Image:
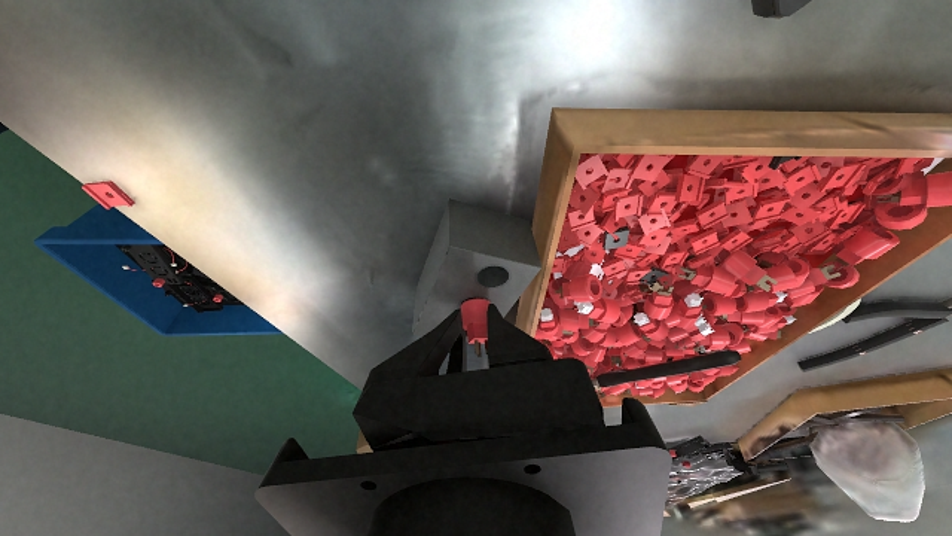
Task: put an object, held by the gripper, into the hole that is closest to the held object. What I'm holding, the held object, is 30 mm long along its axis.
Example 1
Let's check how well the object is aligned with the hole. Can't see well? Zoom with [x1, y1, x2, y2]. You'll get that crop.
[400, 230, 550, 380]
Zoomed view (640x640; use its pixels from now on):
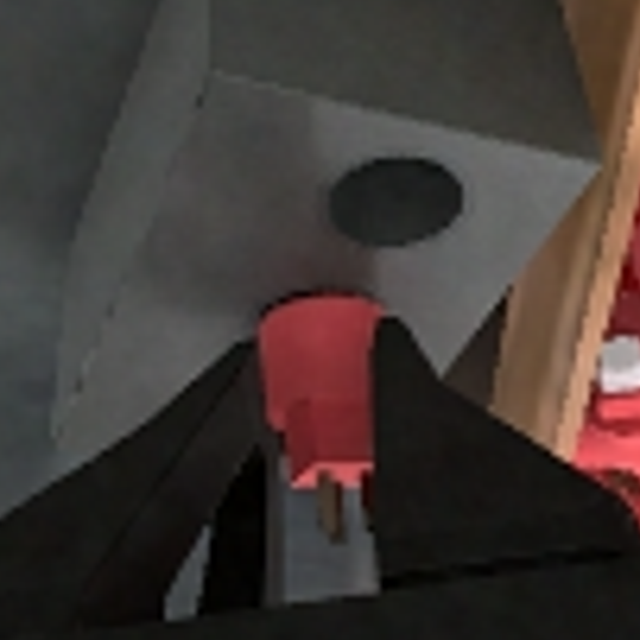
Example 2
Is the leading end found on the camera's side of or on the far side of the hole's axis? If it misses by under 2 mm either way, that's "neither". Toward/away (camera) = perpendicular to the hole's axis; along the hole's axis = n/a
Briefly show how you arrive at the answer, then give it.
Leading end at [321, 317], hole at [318, 327]
Gap along the axis ≈ 4.1 mm
Pushed straight in, it lands at [319, 293]
Its miss has a component of 34.5 px towards the camera
Scale that way ≈ 4.28 px/mm
Offset = 34.5 / 4.28 = 8.1 mm
So: Camera's side
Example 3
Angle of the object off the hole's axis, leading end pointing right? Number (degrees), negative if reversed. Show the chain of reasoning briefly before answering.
Leading end at [321, 317]
20 mm back along its center line: [337, 463]
If it were straight, that would be at [330, 447]
The difference has a component of 6.2 px right
At about 7.9 px/mm, that's 6.2 / 7.9 = 0.8 mm
Its tail end leans asin(0.8 / 20) = 2° that way, so its leading end points left
So: -2
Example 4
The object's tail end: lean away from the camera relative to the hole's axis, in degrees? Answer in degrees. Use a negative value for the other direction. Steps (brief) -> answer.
Leading end at [321, 317]
20 mm back along its center line: [337, 463]
If it were straight, that would be at [330, 447]
The difference has a component of 21.6 px away from the camera
At about 4.08 px/mm, that's 21.6 / 4.08 = 5.3 mm
Its tail end leans asin(5.3 / 20) = 15° that way, so its leading end points towards the camera
So: 15
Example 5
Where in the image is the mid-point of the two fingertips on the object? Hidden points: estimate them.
[326, 367]
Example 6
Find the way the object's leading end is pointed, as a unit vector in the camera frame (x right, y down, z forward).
[-0.10, -0.88, 0.46]
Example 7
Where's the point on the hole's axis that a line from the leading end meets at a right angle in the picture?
[319, 351]
